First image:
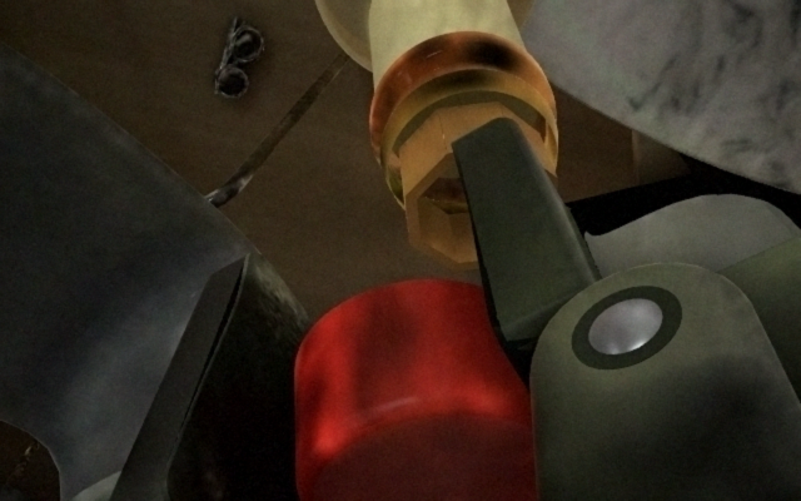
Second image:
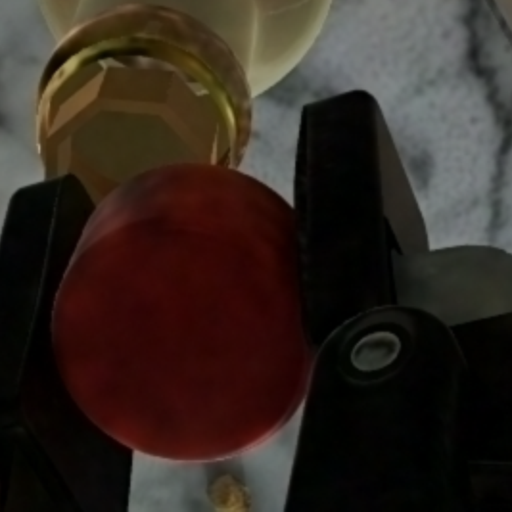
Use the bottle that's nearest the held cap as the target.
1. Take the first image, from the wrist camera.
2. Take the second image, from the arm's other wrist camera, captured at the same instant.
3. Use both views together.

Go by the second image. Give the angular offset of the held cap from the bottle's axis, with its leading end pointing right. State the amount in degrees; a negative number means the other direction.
2
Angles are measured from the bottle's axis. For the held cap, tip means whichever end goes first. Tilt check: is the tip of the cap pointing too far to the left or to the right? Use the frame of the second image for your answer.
right
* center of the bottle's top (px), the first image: (482, 212)
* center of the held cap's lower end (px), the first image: (419, 367)
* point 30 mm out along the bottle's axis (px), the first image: (533, 411)
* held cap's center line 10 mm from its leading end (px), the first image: (433, 454)
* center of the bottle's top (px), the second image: (127, 177)
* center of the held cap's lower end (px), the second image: (199, 279)
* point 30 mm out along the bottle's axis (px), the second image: (88, 305)
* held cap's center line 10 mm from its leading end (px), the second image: (187, 326)
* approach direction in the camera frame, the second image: [0.10, -0.33, 0.94]
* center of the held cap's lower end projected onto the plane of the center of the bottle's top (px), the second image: (216, 183)
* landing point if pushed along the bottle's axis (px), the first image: (401, 223)
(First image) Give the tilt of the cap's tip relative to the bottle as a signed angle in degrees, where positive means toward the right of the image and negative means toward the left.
-2°
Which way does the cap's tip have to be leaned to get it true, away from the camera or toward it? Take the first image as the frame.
Away
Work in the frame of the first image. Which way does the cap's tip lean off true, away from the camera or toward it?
Toward
